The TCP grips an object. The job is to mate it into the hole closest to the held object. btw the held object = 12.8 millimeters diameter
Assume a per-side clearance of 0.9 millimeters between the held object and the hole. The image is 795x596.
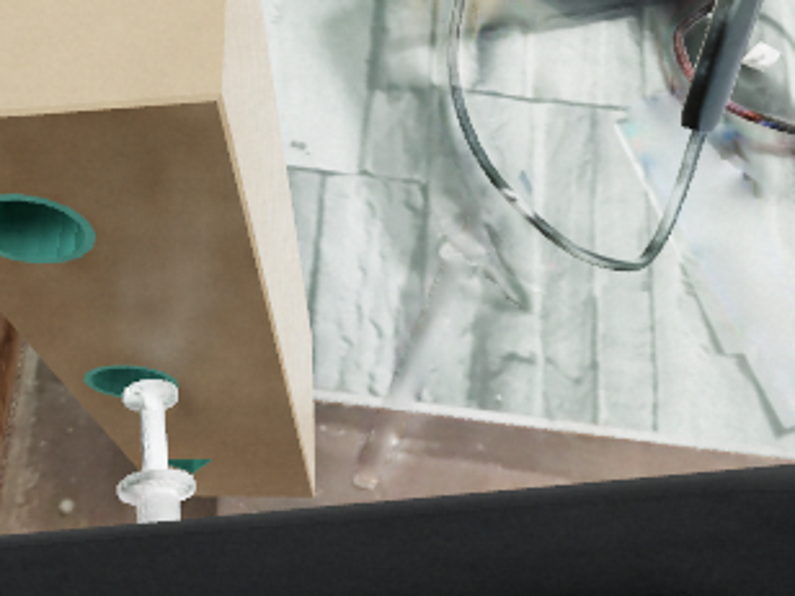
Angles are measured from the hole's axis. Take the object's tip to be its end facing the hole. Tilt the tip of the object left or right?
Right
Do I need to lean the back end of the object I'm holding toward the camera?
No.
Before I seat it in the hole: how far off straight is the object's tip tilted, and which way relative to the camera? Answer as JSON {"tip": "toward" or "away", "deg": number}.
{"tip": "away", "deg": 8}
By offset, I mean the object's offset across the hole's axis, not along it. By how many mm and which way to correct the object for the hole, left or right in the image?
4 mm left
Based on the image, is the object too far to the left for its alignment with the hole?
No
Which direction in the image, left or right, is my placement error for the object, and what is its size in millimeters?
Right, 4 mm
